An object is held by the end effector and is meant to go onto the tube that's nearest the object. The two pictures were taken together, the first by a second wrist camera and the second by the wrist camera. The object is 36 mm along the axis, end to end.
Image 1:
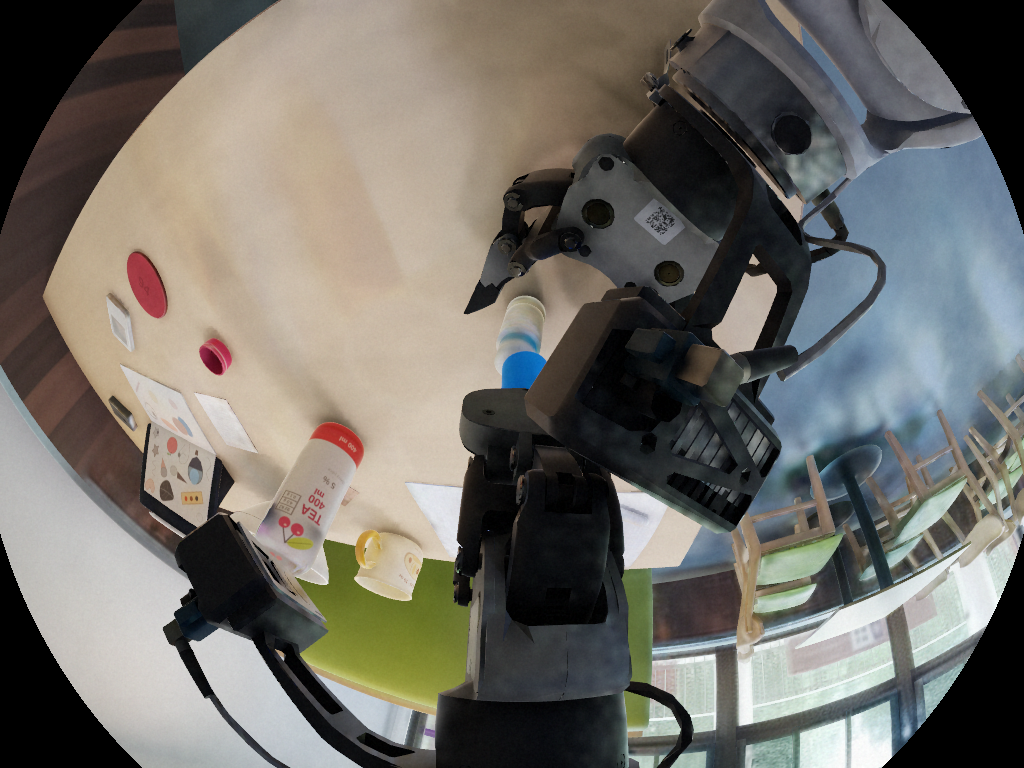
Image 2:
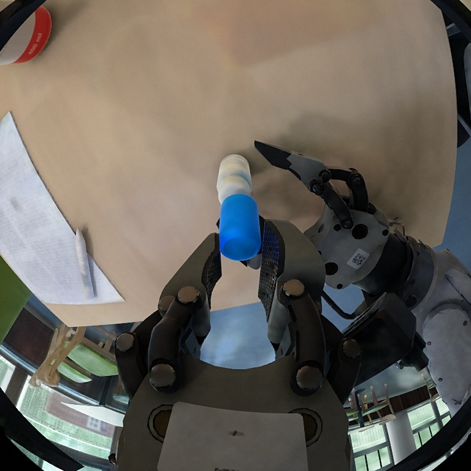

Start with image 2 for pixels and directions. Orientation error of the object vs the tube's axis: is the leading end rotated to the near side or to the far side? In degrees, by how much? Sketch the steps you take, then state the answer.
Leading end at (239, 209)
30 mm back along its center line: (239, 241)
If it were straight, that would be at (240, 235)
The difference has a component of 6.3 px to the far side
At about 1.44 px/mm, that's 6.3 / 1.44 = 4.4 mm
Its tail end leans asin(4.4 / 30) = 8° that way, so its leading end points to the near side
=> 8° to the near side
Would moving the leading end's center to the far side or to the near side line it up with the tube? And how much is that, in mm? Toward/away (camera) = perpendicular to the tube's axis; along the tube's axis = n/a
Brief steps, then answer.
Image 2: leading end at (239, 209), tube at (234, 196)
Image 1: leading end at (525, 369), tube at (513, 365)
Let g be the gap along the axis, d the offset away from image 2's camera, and s the offset to the right in image 2
s ≈ 3.0 mm
In image 2 it looks 8.0 mm out along the axis: 0.44 g + 0.9 d - 0.02 s = 8.0
In image 1 it looks 0.6 mm out along the axis: 0.62 g - 0.03 d - 0.78 s = 0.6
Solving: g = 5.1 mm, d = 6.5 mm
=> 6.5 mm to the near side
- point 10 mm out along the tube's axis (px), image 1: (511, 377)
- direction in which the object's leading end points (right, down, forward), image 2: [0.01, -0.69, 0.72]
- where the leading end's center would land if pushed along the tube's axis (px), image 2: (239, 205)
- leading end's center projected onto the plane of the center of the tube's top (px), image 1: (526, 363)
